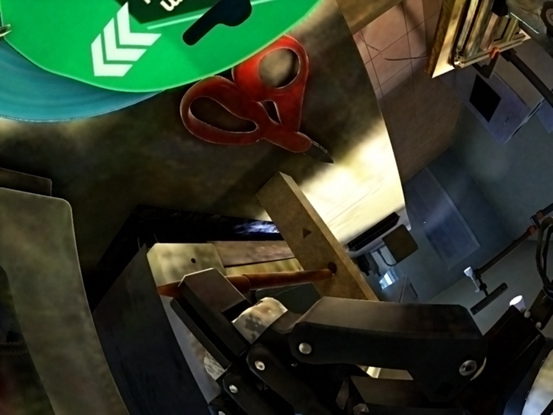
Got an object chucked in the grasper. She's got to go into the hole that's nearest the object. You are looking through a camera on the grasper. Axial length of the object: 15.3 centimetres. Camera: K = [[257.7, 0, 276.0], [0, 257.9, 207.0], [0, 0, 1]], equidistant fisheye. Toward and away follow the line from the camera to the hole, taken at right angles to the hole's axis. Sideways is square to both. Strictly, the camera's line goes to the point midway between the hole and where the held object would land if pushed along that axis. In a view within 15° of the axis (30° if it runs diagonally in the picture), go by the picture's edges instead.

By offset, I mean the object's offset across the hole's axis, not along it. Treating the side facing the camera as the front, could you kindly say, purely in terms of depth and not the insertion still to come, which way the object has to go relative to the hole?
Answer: Toward the front

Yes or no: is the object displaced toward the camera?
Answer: No

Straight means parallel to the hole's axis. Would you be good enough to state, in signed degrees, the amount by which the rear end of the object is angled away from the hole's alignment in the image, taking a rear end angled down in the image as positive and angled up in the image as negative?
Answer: -6.0°

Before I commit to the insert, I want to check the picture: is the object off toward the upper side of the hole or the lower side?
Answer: It's off toward the lower side in the picture.

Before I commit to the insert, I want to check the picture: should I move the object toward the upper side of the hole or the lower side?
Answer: Move it toward the upper side in the picture.

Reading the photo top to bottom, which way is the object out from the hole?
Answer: Toward the bottom

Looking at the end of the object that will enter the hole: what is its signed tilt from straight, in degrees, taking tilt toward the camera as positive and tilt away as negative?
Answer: 3.8°
